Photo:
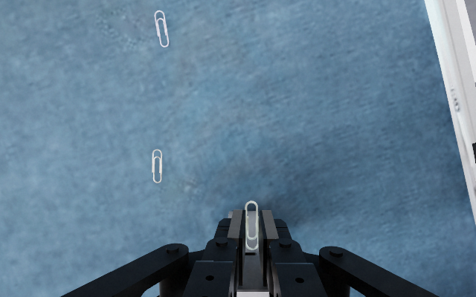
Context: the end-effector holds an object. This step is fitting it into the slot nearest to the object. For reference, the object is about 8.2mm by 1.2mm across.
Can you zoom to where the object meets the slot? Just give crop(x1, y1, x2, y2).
crop(210, 190, 310, 290)
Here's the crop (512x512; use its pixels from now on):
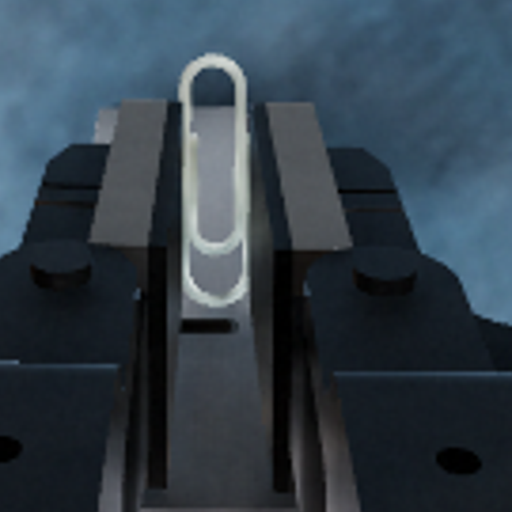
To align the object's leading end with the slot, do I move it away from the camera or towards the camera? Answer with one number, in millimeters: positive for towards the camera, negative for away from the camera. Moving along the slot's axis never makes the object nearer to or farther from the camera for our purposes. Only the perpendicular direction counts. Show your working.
Leading end at (216, 305), slot at (186, 326)
Gap along the axis ≈ 2.4 mm
Pushed straight in, it lands at (216, 326)
Its miss has a component of 0.6 px away from the camera
Scale that way ≈ 4.28 px/mm
Offset = 0.6 / 4.28 = 0.1 mm
=> 0.1
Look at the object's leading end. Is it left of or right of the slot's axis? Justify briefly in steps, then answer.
Leading end at (216, 305), slot at (186, 326)
Gap along the axis ≈ 2.4 mm
Pushed straight in, it lands at (216, 326)
Its miss has a component of 30.1 px right
Scale that way ≈ 9.0 px/mm
Offset = 30.1 / 9.0 = 3.3 mm
=> Right
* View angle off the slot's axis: 64°
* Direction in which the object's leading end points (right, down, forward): [0.00, 0.99, 0.11]
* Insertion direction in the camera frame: [0.01, 1.00, 0.09]
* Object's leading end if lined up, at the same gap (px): (186, 305)
